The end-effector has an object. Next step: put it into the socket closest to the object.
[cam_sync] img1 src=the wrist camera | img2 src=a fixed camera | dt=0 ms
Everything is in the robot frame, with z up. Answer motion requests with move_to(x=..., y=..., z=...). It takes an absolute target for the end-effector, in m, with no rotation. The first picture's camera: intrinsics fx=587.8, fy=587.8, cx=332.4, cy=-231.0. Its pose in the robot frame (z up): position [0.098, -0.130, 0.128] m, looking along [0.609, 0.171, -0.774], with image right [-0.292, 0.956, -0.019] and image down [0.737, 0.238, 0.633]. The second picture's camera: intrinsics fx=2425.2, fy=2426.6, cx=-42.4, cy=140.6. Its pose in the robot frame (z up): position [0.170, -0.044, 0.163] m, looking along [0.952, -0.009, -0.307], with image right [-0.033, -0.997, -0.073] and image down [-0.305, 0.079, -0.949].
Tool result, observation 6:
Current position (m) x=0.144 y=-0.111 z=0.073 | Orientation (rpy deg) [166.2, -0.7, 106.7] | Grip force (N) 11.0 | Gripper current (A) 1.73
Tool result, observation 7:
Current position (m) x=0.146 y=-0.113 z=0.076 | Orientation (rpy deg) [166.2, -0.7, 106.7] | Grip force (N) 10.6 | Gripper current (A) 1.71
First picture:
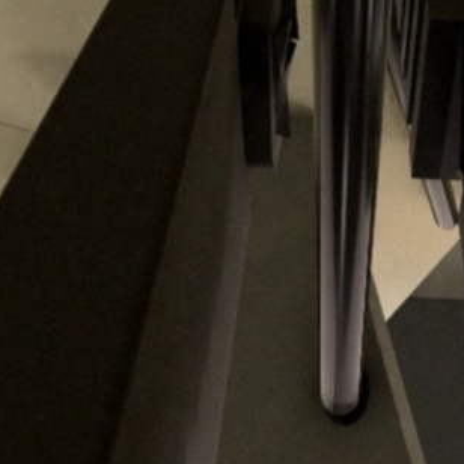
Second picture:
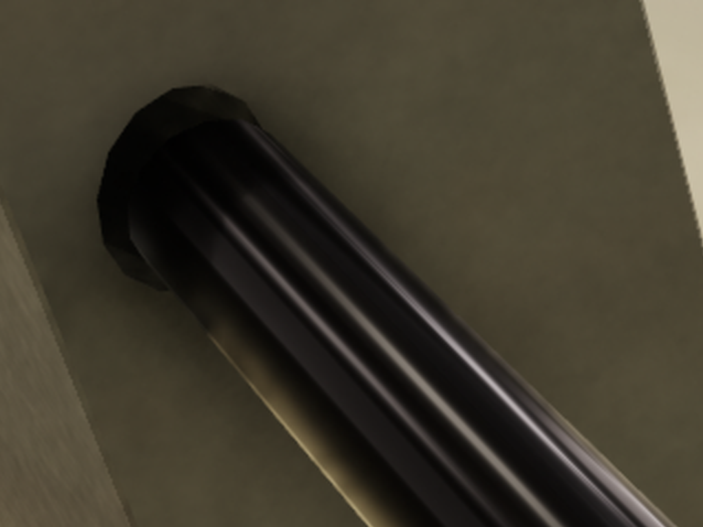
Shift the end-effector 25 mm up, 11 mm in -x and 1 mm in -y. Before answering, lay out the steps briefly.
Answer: Now at x=0.146 y=-0.113 z=0.076
Move by x=-0.011 y=-0.001 z=0.025
x: 0.146 - 0.011 = 0.135
y: -0.113 - 0.001 = -0.114
z: 0.076 + 0.025 = 0.101
Final answer: move_to(x=0.135, y=-0.114, z=0.101)

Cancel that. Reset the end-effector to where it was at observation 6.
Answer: move_to(x=0.144, y=-0.111, z=0.073)

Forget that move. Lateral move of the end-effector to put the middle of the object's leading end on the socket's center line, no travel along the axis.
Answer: move_to(x=0.146, y=-0.112, z=0.076)
